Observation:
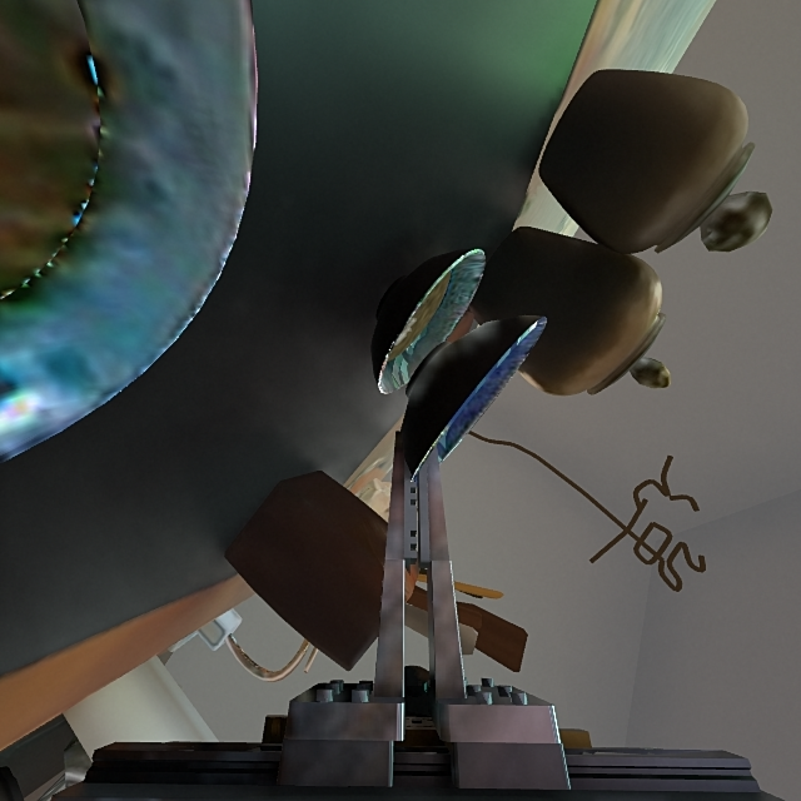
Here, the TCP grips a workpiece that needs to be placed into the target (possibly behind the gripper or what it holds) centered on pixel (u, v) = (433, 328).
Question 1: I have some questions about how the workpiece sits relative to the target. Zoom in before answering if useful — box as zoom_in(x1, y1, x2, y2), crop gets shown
zoom_in(210, 170, 560, 520)
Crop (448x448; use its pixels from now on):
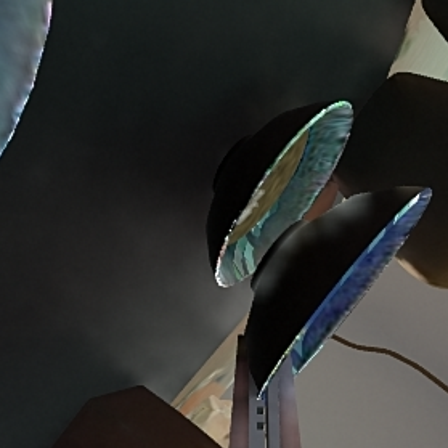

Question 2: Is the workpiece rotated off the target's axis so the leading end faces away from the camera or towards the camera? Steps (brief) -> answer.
If it were straight, the workpiece would be seen about 79° from end-on
It's seen about 75° from end-on
Its tail end leans 79 - 75 = 4° towards the camera, so its leading end points away from the camera
Answer: away
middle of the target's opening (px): [286, 203]
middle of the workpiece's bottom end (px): [278, 255]
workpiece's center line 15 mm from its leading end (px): [314, 282]
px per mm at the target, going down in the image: 2.6
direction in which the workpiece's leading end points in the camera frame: [-0.75, -0.61, 0.27]
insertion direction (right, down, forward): [-0.77, -0.61, 0.20]
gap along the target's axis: 16.3 mm
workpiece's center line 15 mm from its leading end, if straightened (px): [314, 282]
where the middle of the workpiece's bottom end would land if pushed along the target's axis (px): [241, 227]
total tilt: 4 degrees
